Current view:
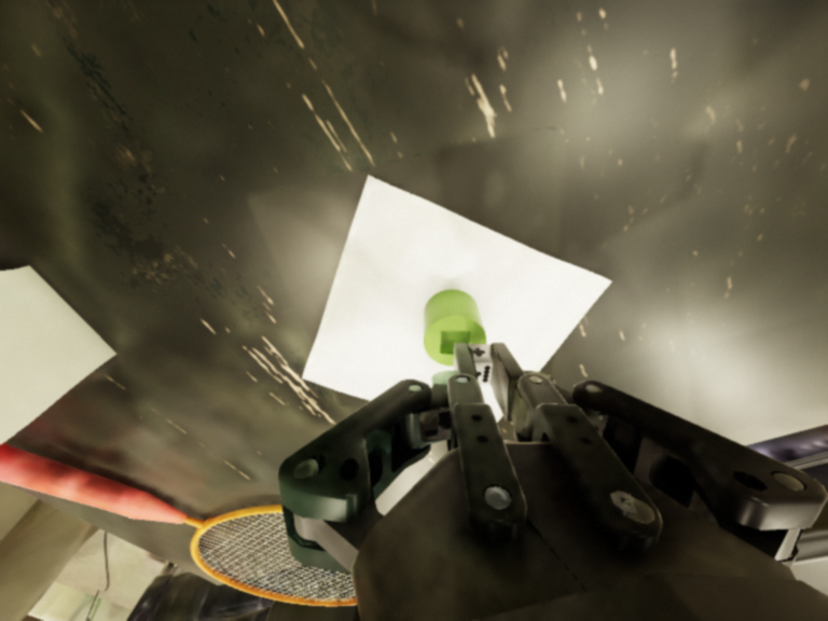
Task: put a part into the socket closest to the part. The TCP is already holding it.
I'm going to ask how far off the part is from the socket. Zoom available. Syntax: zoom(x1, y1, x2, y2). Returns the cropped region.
zoom(410, 290, 520, 400)
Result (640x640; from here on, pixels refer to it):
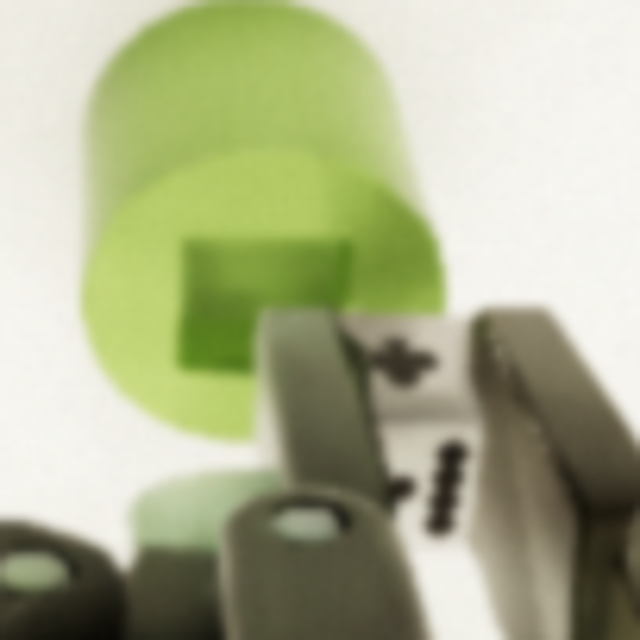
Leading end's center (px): x=376, y=376
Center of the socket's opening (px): x=263, y=307
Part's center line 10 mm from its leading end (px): x=392, y=445
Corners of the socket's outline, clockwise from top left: x=184, y=235, x=355, y=239, x=339, y=376, x=175, y=372
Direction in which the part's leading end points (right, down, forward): [0.02, -0.51, 0.86]
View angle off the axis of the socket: 37.2 deg
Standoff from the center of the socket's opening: 14.2 mm
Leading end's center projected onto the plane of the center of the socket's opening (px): x=357, y=287
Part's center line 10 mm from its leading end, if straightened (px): x=391, y=446

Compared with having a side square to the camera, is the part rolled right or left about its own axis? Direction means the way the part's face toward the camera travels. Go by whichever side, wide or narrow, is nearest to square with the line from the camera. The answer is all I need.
Right

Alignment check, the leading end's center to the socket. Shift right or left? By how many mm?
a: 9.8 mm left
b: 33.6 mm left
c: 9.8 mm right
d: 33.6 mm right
a

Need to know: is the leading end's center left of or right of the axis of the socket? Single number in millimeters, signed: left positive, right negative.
-9.8

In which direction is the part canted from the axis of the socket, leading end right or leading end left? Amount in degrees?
0.6 deg left
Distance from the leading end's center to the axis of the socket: 9.8 mm
